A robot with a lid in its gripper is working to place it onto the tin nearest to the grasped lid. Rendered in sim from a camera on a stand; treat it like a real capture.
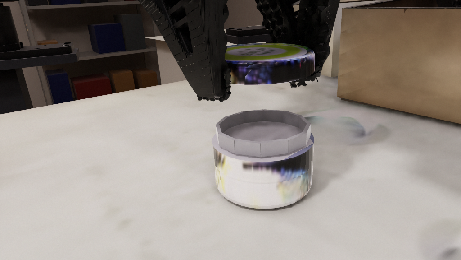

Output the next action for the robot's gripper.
Move the lid 1 mm right and 2 mm towards the camera. Then guide it straight on.
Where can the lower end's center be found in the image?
(257, 70)
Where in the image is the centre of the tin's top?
(262, 123)
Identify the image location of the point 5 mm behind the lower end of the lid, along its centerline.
(257, 56)
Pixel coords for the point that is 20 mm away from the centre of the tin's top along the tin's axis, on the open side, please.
(261, 70)
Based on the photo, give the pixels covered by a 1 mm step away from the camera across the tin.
0.9
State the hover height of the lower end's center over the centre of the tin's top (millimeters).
20 mm
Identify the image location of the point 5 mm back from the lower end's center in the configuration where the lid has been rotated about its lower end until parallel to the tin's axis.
(257, 56)
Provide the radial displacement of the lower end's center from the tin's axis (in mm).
2 mm
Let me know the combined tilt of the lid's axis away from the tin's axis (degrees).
1°
